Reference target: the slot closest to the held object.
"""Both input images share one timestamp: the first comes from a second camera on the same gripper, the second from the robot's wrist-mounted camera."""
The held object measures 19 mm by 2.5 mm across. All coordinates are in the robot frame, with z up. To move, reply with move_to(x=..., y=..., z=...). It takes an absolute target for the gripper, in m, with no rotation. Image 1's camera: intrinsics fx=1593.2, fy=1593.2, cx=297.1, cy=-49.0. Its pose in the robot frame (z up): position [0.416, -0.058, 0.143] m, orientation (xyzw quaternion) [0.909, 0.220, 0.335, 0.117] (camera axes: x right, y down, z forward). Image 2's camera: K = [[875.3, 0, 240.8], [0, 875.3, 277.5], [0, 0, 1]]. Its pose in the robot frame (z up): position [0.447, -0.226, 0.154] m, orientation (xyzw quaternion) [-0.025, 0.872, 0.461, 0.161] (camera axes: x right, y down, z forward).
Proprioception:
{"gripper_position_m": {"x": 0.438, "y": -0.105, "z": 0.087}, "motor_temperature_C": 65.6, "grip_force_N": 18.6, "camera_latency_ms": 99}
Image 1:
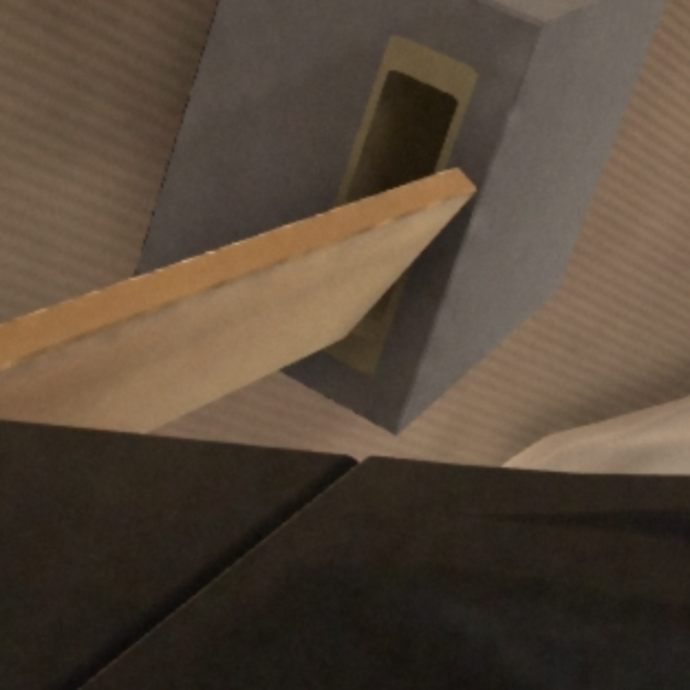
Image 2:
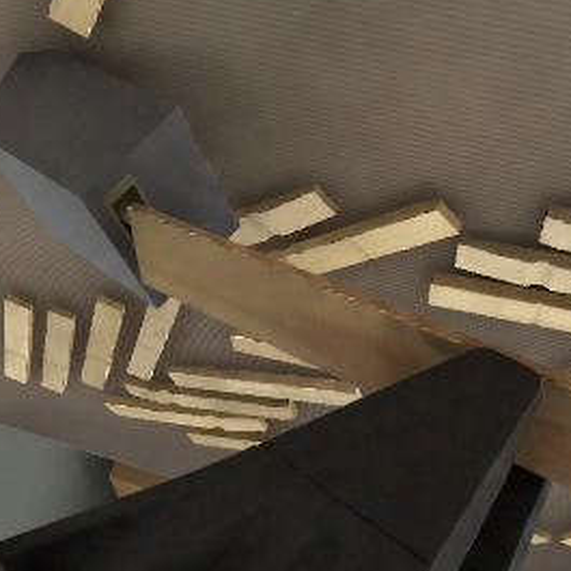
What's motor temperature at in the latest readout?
65.6 C

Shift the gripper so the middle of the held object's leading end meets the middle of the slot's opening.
move_to(x=0.439, y=-0.103, z=0.082)
